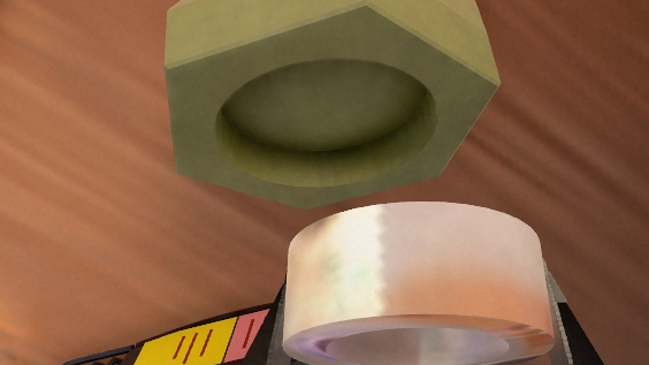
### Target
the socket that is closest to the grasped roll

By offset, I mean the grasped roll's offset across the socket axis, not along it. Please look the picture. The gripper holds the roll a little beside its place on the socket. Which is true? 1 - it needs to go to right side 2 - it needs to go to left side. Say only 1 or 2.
2
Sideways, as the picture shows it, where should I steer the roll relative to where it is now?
Further left
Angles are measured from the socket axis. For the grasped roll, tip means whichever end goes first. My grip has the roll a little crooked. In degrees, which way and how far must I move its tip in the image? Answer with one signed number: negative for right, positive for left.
7°
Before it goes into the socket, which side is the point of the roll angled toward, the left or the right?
It's angled toward the right.
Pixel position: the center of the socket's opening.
(327, 133)
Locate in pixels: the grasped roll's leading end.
(412, 256)
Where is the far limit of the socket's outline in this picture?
(339, 185)
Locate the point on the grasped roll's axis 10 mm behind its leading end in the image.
(414, 305)
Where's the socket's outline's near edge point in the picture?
(311, 60)
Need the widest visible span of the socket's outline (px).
225
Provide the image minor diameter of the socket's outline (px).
127
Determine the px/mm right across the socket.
4.4
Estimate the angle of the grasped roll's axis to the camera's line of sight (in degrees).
69
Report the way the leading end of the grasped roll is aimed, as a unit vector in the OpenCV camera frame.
[0.01, -0.89, 0.46]
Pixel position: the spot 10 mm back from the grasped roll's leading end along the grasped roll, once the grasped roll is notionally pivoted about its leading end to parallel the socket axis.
(420, 304)
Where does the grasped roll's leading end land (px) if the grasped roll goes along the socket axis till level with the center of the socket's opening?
(390, 123)
